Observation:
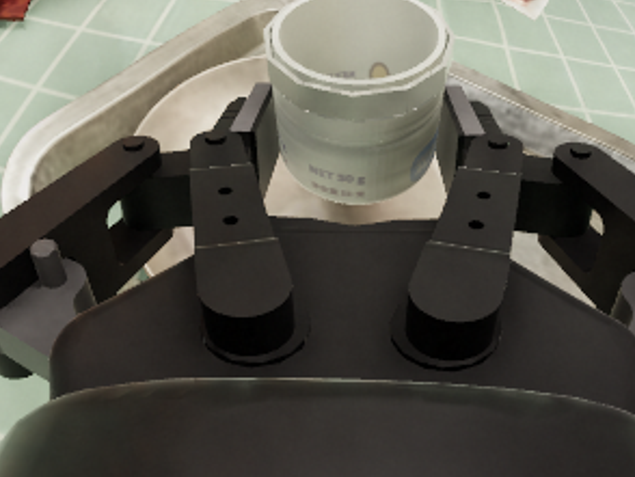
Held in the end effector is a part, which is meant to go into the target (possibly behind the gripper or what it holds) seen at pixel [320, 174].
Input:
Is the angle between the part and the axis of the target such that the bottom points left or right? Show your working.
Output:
Bottom at (357,151)
30 mm back along its center line: (358,77)
If it were straight, that would be at (376,80)
The difference has a component of 18.6 px left
At about 3.59 px/mm, that's 18.6 / 3.59 = 5.2 mm
Its upper end leans asin(5.2 / 30) = 10° that way, so its bottom points right
Final answer: right

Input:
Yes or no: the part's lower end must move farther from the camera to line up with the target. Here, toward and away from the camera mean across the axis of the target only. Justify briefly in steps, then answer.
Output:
Bottom at (357,151), target at (320,174)
Gap along the axis ≈ 22.3 mm
Pushed straight in, it lands at (346,193)
Its miss has a component of 12.2 px closer to the camera
Scale that way ≈ 2.2 px/mm
Offset = 12.2 / 2.2 = 5.5 mm
Final answer: yes

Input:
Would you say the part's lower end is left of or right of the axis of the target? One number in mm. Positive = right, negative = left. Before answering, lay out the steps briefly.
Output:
Bottom at (357,151), target at (320,174)
Gap along the axis ≈ 22.3 mm
Pushed straight in, it lands at (346,193)
Its miss has a component of 29.4 px right
Scale that way ≈ 2.88 px/mm
Offset = 29.4 / 2.88 = 10.2 mm
Final answer: 10.2

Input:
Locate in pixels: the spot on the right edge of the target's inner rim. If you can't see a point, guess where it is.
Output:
(502,211)

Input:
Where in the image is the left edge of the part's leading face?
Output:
(288,142)

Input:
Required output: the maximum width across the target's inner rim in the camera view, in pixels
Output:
379

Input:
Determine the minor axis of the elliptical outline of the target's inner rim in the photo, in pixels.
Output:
295

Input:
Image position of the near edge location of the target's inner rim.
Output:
(272,349)
